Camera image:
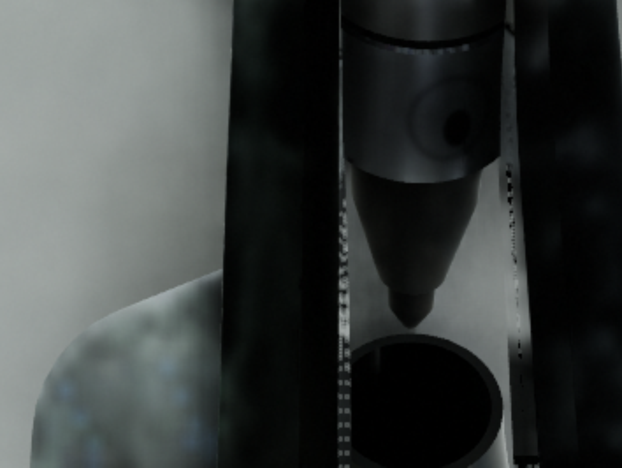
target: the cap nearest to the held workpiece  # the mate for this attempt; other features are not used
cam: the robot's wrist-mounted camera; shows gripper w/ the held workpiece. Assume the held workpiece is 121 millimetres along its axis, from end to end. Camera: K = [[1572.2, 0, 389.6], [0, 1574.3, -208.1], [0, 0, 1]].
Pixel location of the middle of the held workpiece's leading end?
(410, 323)
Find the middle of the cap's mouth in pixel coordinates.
(412, 404)
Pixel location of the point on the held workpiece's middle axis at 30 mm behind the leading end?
(420, 49)
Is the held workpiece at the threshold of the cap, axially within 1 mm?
No
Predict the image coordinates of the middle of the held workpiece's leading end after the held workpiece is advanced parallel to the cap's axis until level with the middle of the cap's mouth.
(409, 380)
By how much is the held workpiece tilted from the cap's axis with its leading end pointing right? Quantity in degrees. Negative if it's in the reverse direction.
-1
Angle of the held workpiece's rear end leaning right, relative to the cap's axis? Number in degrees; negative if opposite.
1
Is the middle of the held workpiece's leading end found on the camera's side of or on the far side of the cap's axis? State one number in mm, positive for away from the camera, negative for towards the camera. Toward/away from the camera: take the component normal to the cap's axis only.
2.5
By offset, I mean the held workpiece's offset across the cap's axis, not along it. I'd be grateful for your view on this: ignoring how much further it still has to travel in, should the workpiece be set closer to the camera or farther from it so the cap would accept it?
closer
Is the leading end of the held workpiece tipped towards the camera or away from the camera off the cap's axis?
Away
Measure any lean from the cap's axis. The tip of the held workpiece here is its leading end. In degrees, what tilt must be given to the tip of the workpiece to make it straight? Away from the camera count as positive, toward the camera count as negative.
-2°
